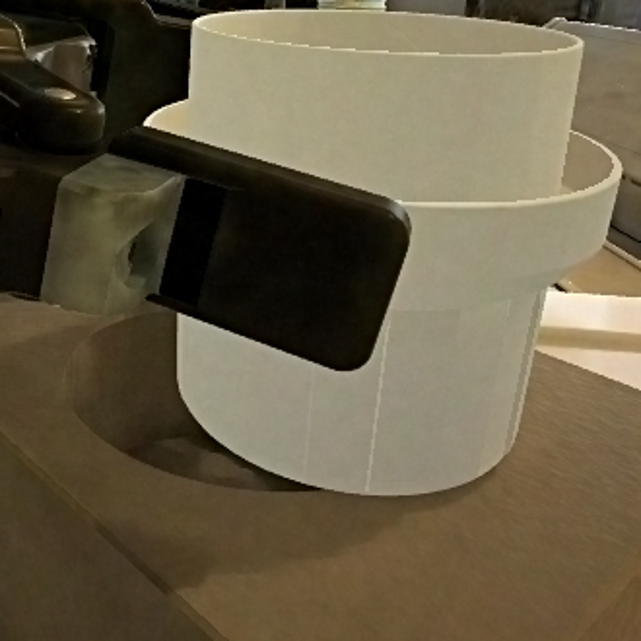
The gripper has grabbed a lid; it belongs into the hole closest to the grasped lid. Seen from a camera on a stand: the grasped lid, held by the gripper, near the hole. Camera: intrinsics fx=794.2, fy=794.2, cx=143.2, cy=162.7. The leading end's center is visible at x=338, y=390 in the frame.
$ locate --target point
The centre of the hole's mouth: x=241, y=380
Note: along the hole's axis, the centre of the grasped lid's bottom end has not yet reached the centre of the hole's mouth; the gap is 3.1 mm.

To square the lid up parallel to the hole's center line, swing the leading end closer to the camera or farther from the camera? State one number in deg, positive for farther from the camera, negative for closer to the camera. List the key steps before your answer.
If it were straight, the lid would be seen about 63° from end-on
It's seen about 59° from end-on
Its rear end leans 63 - 59 = 4° closer to the camera, so its leading end points farther from the camera
=> -4
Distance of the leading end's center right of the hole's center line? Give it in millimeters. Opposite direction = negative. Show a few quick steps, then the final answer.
Leading end at x=338, y=390, hole at x=241, y=380
Gap along the axis ≈ 3.1 mm
Pushed straight in, it lands at x=336, y=406
Its miss has a component of 97.8 px right
Scale that way ≈ 5.52 px/mm
Offset = 97.8 / 5.52 = 17.7 mm
=> 17.7
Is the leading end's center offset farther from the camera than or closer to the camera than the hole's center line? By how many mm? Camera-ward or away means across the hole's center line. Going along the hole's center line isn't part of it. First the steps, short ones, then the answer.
Leading end at x=338, y=390, hole at x=241, y=380
Gap along the axis ≈ 3.1 mm
Pushed straight in, it lands at x=336, y=406
Its miss has a component of 10.1 px closer to the camera
Scale that way ≈ 2.61 px/mm
Offset = 10.1 / 2.61 = 3.9 mm
=> 3.9 mm closer
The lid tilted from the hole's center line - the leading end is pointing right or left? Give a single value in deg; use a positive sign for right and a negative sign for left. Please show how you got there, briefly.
Leading end at x=338, y=390
50 mm back along its center line: x=367, y=119
If it were straight, that would be at x=372, y=116
The difference has a component of 6.1 px left
At about 6.32 px/mm, that's 6.1 / 6.32 = 1.0 mm
Its rear end leans asin(1.0 / 50) = 1° that way, so its leading end points right
=> 1
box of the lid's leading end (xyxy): [177, 315, 513, 500]
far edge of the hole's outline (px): x=257, y=312
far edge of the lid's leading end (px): x=338, y=317
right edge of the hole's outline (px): x=427, y=410
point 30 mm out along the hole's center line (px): x=255, y=229
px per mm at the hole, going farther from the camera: 2.5
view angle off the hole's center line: 62 degrees
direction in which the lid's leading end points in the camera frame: [-0.02, 0.96, 0.28]
